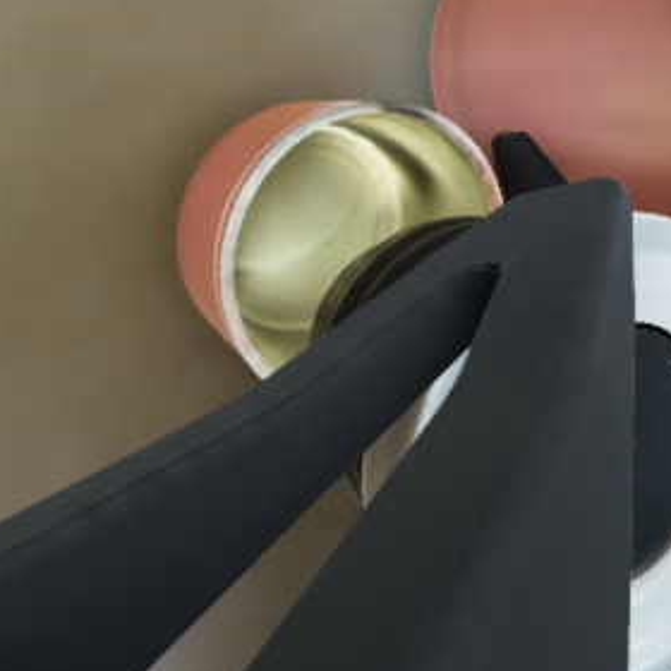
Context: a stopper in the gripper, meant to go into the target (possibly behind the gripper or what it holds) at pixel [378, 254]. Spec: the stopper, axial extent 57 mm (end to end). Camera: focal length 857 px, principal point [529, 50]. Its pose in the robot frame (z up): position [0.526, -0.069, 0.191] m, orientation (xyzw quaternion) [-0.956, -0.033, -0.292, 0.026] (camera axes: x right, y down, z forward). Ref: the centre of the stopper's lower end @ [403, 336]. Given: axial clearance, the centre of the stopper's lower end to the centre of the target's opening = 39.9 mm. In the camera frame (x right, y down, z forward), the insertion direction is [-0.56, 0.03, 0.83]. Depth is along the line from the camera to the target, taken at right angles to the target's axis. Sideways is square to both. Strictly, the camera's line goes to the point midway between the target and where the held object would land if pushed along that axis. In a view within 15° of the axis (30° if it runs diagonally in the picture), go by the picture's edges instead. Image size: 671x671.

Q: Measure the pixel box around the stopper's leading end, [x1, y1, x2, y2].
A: [305, 234, 489, 441]
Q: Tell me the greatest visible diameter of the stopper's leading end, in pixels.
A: 214
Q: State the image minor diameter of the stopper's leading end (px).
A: 175
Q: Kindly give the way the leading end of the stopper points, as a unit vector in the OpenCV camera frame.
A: [-0.55, 0.05, 0.83]
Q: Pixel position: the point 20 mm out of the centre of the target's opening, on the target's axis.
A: [422, 271]
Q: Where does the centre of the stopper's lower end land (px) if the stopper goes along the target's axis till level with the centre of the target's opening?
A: [315, 287]
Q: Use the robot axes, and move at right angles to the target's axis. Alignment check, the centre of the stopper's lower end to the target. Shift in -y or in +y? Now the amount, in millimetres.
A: 5.8 mm +y
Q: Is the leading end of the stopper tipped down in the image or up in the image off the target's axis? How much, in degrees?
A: 1° down
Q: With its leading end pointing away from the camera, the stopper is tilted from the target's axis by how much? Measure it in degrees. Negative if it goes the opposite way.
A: 1
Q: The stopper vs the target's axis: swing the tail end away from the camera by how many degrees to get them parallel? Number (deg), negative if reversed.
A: 1
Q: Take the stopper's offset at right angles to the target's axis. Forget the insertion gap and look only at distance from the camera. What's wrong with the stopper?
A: Too close to the camera.
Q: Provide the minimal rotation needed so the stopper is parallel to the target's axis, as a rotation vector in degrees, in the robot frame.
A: [1, 0, 0]
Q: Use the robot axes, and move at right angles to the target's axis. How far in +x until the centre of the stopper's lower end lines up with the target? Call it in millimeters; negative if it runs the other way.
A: 13.2
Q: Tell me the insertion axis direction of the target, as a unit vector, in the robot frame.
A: [0.00, 0.00, -1.00]
